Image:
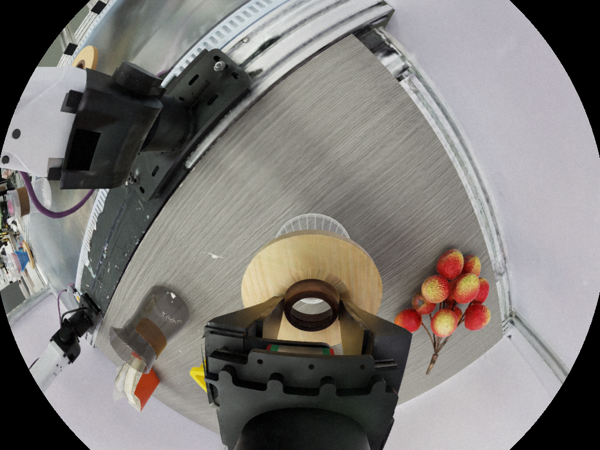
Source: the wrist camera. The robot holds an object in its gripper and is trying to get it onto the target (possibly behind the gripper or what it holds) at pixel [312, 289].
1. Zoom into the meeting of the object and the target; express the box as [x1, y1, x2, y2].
[190, 160, 400, 370]
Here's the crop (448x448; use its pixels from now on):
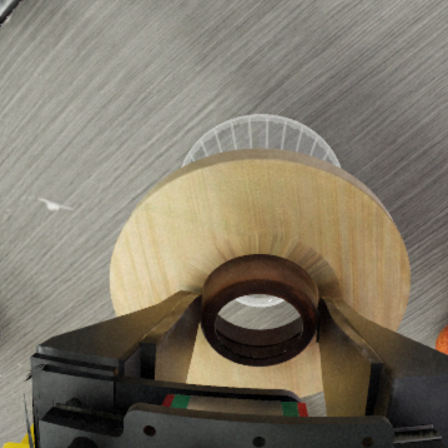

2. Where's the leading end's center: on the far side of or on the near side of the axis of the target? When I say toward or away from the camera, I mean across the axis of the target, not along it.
Far side

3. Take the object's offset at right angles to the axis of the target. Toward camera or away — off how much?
4.0 mm away from the camera.
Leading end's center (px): [259, 286]
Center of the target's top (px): [260, 276]
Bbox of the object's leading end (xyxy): [117, 147, 402, 384]
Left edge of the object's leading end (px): [118, 280]
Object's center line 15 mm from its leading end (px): [259, 308]
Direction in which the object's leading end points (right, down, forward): [0.06, -0.29, 0.96]
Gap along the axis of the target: 1.6 mm
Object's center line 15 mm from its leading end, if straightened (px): [259, 309]
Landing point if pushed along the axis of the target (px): [259, 284]
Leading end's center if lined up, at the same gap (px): [260, 278]
